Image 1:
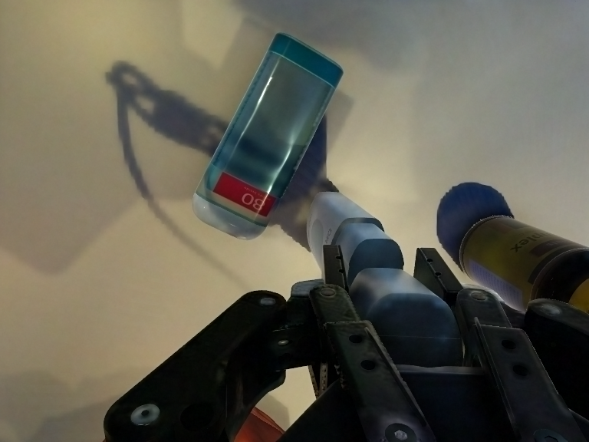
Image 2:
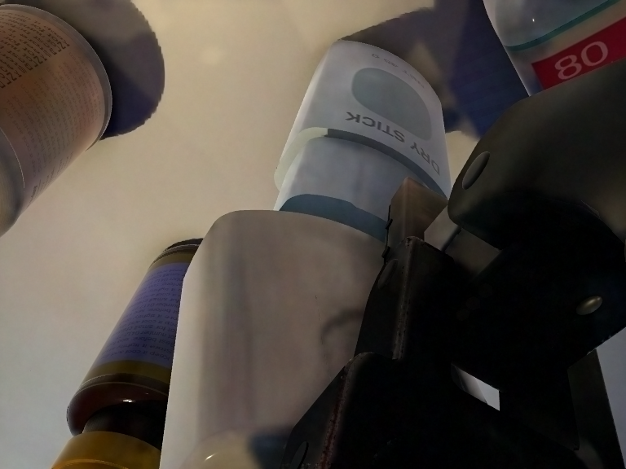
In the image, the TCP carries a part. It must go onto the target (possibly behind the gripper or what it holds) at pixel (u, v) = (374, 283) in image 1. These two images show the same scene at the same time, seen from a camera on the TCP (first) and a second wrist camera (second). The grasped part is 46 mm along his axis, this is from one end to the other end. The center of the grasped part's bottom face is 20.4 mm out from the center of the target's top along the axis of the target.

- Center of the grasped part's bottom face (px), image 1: (380, 326)
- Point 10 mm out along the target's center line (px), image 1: (382, 293)
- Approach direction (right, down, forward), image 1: [-0.12, -0.24, 0.96]
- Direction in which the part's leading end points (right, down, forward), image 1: [0.03, -0.05, 1.00]
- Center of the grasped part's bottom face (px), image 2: (315, 295)
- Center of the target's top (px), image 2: (356, 263)
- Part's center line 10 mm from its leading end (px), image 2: (322, 333)
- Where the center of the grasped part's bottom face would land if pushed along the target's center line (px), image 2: (327, 232)
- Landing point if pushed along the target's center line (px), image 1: (365, 303)
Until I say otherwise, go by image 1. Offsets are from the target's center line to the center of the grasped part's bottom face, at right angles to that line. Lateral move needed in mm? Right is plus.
3.8 mm
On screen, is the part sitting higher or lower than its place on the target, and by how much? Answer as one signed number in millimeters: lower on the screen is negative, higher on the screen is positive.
-8.8 mm
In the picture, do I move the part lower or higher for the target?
Move it higher in the picture.
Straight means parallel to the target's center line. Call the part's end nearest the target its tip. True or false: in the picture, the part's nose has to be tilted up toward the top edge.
True
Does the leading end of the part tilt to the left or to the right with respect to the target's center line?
Right
